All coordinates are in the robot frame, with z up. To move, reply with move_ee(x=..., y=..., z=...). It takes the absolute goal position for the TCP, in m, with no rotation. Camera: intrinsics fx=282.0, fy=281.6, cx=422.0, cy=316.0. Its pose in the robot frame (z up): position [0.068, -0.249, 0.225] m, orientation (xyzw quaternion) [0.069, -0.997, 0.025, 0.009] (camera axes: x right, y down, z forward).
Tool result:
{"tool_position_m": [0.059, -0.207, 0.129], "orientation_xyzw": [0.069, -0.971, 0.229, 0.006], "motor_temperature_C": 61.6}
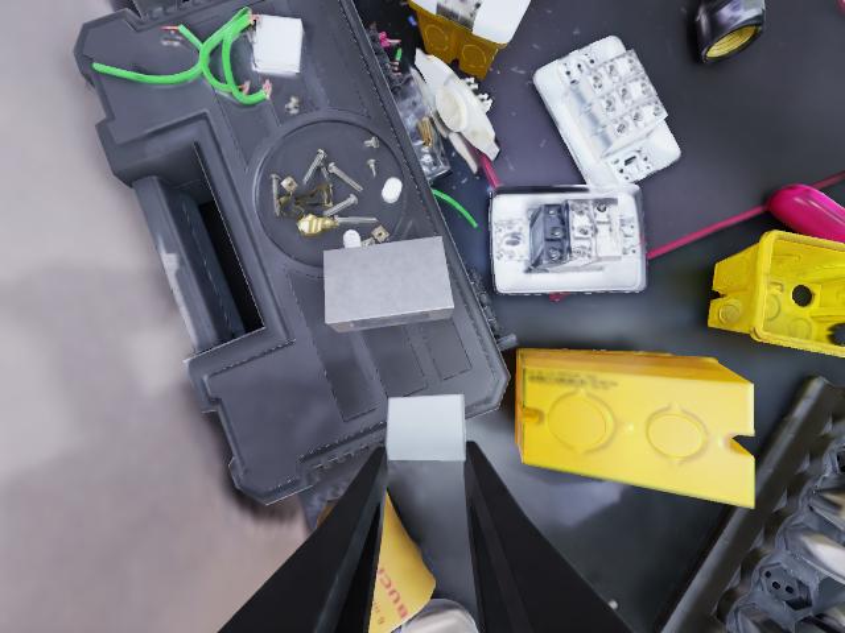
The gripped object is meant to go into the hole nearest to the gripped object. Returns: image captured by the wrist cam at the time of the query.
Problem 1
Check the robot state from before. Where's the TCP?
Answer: [0.059, -0.207, 0.129]
